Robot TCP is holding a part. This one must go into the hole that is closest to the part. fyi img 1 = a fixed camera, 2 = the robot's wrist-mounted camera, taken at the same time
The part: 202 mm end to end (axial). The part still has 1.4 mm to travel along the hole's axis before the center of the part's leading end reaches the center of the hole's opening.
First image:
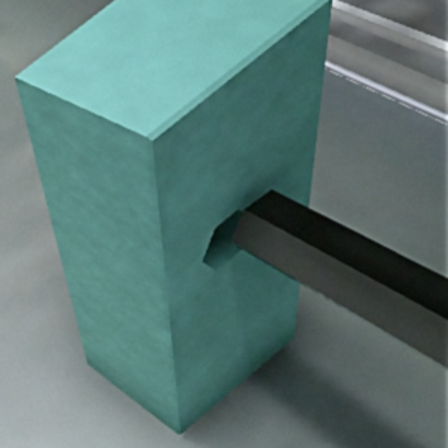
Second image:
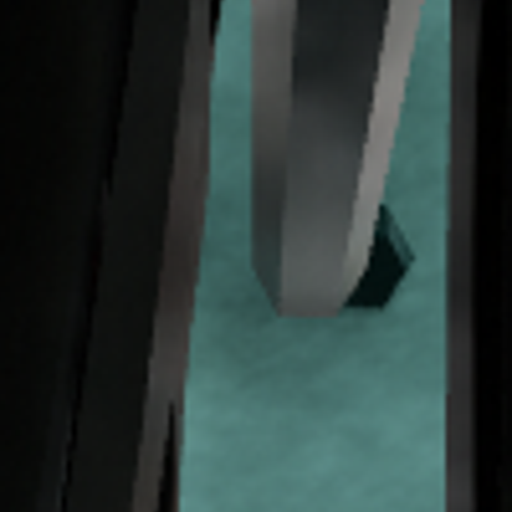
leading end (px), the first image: (257, 220)
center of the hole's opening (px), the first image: (228, 239)
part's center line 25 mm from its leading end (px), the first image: (443, 322)
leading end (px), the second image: (308, 269)
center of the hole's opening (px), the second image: (354, 256)
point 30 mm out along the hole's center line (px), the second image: (343, 173)
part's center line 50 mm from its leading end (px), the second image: (322, 127)
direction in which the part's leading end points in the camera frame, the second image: [0.09, 0.41, 0.91]
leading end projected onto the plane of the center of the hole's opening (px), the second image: (309, 272)
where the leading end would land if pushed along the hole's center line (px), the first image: (248, 216)
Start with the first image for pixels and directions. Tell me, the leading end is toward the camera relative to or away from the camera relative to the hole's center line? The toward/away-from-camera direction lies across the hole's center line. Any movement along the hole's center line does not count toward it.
away
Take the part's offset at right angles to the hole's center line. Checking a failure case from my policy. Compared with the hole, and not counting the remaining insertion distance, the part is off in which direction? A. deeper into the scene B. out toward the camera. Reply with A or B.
A
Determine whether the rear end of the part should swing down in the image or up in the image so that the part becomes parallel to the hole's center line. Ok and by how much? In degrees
up, 2°
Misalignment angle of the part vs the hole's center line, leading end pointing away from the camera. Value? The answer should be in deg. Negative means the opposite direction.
2
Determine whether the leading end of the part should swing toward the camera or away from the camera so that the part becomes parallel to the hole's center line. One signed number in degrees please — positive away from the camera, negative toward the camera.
-2
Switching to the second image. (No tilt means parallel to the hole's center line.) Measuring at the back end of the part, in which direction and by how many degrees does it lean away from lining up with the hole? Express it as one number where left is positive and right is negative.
-3°
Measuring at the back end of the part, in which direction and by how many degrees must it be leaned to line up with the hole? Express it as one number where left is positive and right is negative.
+3°
